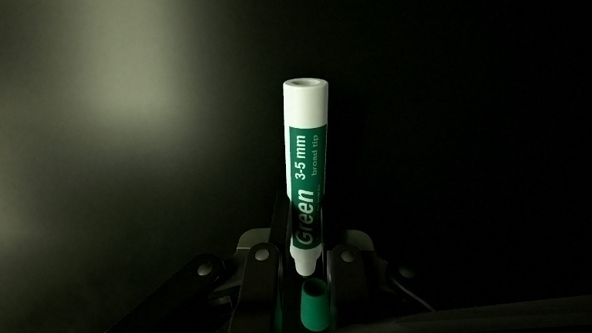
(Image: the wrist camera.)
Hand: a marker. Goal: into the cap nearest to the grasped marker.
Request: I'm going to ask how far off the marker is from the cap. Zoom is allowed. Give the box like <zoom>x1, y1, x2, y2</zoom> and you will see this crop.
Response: <zoom>230, 180, 360, 310</zoom>
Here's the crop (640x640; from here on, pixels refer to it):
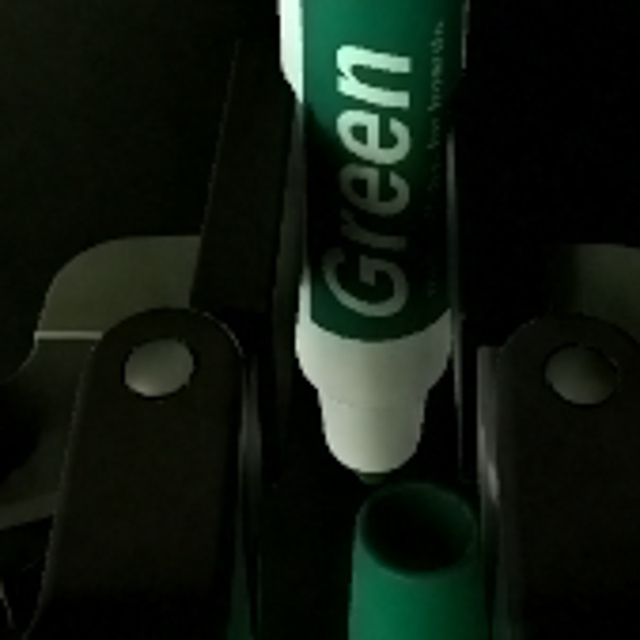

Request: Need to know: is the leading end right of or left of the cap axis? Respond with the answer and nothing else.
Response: left

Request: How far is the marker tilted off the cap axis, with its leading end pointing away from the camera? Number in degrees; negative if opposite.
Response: 11

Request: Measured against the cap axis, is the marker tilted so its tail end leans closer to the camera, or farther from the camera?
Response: closer

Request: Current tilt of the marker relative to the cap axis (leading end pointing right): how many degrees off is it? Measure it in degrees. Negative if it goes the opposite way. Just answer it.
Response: 0
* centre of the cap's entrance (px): x=419, y=526
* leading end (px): x=372, y=475
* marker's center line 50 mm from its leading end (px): x=372, y=141
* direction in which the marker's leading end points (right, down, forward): [0.02, 0.87, 0.49]
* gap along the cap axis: 7 mm
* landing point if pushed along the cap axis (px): x=372, y=524
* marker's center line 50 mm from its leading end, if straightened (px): x=371, y=90
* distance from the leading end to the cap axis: 6 mm
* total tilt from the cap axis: 11 degrees
